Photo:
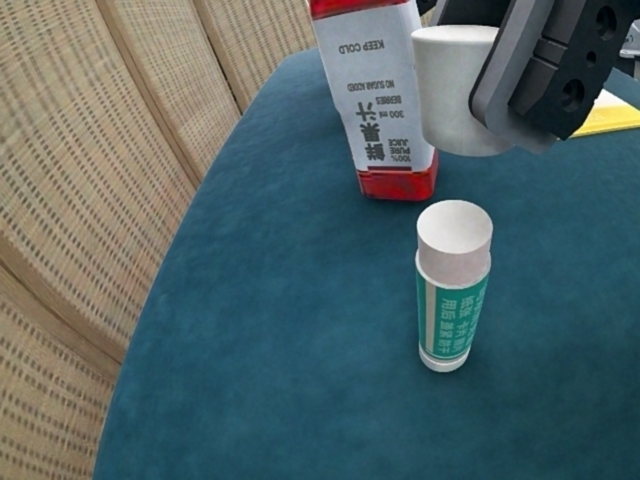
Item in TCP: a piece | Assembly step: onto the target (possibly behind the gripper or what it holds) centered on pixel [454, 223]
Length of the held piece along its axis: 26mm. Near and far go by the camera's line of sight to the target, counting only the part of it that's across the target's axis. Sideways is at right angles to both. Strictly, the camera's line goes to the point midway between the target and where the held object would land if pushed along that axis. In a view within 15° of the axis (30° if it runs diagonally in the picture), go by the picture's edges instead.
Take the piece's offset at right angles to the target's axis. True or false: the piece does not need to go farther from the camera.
True
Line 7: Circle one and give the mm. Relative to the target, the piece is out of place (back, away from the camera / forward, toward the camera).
Back, away from the camera, 9.4 mm
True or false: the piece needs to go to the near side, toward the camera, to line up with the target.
True
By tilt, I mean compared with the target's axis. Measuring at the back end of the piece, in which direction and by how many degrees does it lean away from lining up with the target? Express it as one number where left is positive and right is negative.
-2°
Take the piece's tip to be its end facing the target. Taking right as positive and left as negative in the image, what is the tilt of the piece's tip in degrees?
-2°
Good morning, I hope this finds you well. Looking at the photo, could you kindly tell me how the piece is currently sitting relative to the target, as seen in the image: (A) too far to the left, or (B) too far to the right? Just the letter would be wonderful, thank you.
B
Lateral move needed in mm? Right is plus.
-3.9 mm
